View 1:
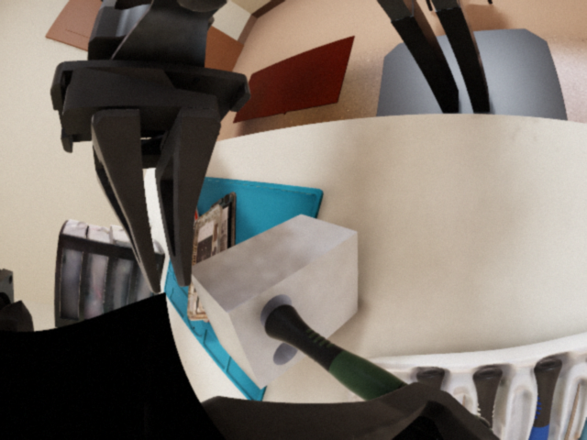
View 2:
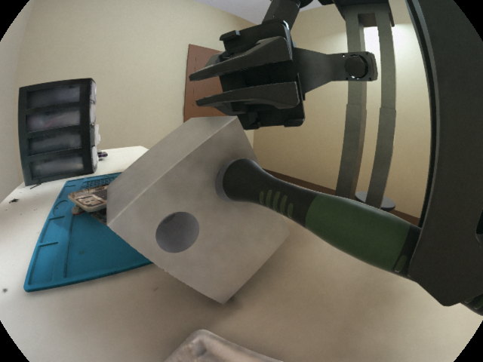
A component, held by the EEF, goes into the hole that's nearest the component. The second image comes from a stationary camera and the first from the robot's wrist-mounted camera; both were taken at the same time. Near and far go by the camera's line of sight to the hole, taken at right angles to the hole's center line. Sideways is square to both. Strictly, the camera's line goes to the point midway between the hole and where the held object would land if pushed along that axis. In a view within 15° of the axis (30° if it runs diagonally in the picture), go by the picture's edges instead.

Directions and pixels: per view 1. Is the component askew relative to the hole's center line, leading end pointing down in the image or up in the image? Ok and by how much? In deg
Down, 1°
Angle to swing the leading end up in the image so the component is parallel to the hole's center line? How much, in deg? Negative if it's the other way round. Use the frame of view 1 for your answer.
1
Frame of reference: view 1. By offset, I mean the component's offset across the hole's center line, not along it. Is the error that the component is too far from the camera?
No
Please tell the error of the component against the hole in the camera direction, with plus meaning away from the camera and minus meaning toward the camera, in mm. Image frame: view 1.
-2 mm
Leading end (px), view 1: (277, 319)
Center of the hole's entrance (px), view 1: (276, 312)
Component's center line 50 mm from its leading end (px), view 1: (365, 379)
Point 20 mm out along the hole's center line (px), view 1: (305, 333)
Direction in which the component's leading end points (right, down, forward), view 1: [-0.66, -0.22, 0.72]
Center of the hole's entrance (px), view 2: (234, 181)
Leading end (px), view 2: (238, 178)
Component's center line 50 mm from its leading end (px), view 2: (356, 229)
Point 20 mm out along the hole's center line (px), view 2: (266, 196)
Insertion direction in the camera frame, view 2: [-0.60, -0.26, 0.75]
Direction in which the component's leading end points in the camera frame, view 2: [-0.61, -0.26, 0.75]
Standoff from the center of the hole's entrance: 4 mm
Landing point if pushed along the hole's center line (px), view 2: (231, 176)
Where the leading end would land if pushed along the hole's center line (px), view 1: (271, 314)
